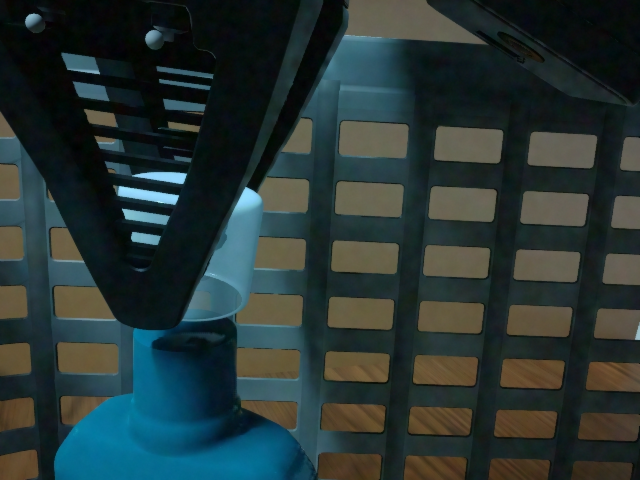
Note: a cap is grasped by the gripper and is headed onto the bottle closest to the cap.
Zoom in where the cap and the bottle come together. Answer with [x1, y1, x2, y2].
[80, 190, 310, 420]
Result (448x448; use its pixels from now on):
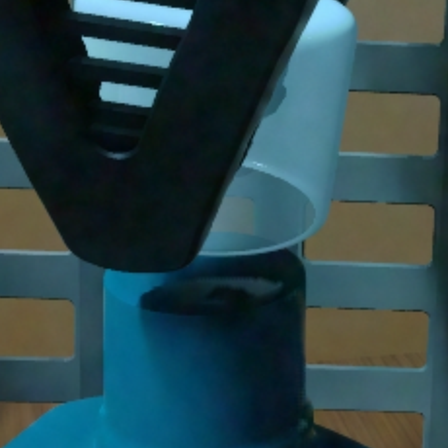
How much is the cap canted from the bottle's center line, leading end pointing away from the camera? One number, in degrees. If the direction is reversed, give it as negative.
2
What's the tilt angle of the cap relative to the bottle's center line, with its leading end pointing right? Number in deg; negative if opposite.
-6
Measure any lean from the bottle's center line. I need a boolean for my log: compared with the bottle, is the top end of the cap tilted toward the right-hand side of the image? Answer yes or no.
yes
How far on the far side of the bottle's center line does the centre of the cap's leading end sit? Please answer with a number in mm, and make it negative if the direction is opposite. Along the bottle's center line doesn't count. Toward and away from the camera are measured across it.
-2
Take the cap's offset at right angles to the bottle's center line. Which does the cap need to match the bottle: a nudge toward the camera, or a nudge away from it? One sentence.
It needs a nudge away from the camera.
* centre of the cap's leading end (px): [198, 201]
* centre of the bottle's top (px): [206, 264]
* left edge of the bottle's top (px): [102, 268]
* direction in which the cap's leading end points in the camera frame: [-0.17, 0.94, 0.28]
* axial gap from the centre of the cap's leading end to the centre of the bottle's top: 10 mm
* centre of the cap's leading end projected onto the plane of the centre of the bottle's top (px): [199, 270]
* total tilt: 7 degrees
